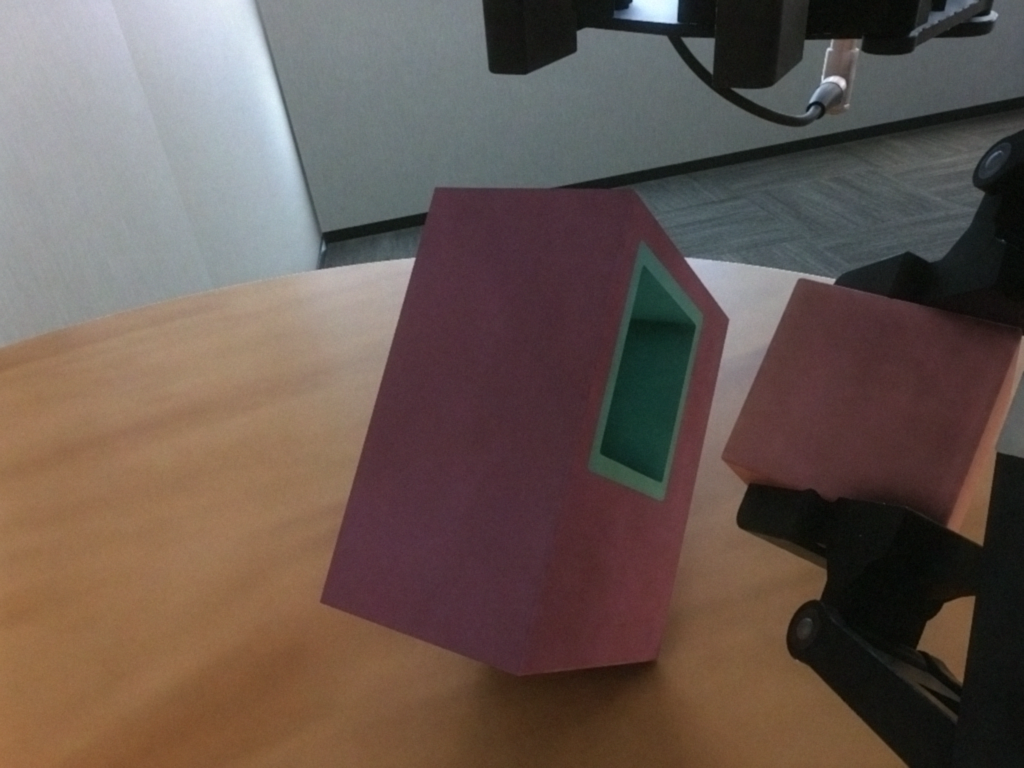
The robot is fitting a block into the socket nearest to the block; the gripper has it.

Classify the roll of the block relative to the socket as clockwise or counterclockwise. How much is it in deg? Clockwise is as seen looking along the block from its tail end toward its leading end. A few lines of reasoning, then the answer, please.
Across its leading end, its midline runs from [740, 481] to [812, 314]
Matched to the socket, that would run from [742, 482] to [811, 312]
So it's rolled about 4° clockwise
Final answer: 4° clockwise

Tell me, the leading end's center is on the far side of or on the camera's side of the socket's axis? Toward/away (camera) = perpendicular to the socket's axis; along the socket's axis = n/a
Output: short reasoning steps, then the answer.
Leading end at [777, 396], socket at [653, 382]
Gap along the axis ≈ 22.0 mm
Pushed straight in, it lands at [650, 379]
Its miss has a component of 3.6 px towards the camera
Scale that way ≈ 2.04 px/mm
Offset = 3.6 / 2.04 = 1.8 mm
Final answer: camera's side

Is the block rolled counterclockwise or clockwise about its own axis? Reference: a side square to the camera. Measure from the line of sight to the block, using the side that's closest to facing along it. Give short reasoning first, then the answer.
Across its leading end, its midline runs from [740, 481] to [812, 314]
Square to the camera, that would run from [746, 483] to [808, 308]
So it's rolled about 14° clockwise
Final answer: clockwise

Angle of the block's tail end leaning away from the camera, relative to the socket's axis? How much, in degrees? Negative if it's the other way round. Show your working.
If it were straight, the block would be seen about 78° from end-on
It's seen about 75° from end-on
Its tail end leans 78 - 75 = 3° towards the camera, so its leading end points away from the camera
Final answer: -3

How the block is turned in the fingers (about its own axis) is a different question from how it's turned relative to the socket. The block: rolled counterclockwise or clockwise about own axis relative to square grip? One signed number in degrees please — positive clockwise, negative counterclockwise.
0

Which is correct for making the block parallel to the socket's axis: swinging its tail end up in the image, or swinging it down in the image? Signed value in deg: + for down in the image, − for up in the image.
-10

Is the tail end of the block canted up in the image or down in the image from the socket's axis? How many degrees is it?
10° down
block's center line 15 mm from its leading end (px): [871, 427]
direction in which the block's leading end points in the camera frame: [-0.78, -0.30, 0.54]
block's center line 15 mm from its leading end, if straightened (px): [876, 410]
